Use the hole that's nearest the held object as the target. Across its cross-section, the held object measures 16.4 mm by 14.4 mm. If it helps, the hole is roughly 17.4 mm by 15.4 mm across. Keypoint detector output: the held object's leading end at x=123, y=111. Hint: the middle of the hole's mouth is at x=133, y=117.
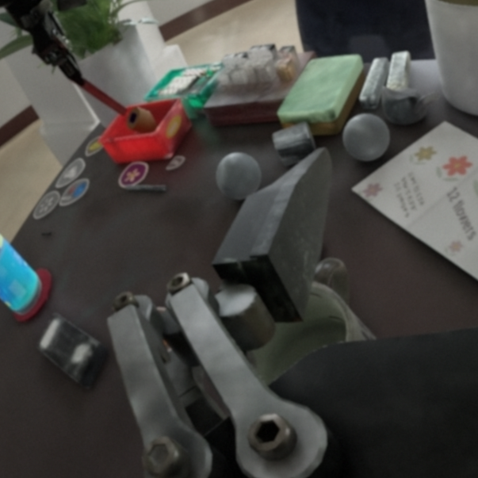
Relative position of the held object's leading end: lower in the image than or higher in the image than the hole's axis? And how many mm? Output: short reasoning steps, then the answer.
Leading end at x=123, y=111, hole at x=133, y=117
Gap along the axis ≈ 19.9 mm
Pushed straight in, it lands at x=132, y=115
Its miss has a component of 2.5 px up in the image
Scale that way ≈ 0.62 px/mm
Offset = 2.5 / 0.62 = 4.0 mm
Answer: 4.0 mm higher

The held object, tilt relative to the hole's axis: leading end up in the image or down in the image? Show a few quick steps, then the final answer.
Leading end at x=123, y=111
50 mm back along its center line: x=103, y=97
If it were straight, that would be at x=99, y=101
The difference has a component of 5.1 px up in the image
At about 0.66 px/mm, that's 5.1 / 0.66 = 7.7 mm
Its rear end leans asin(7.7 / 50) = 9° that way, so its leading end points down in the image
Answer: Down

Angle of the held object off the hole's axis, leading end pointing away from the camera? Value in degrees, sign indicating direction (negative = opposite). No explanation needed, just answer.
8
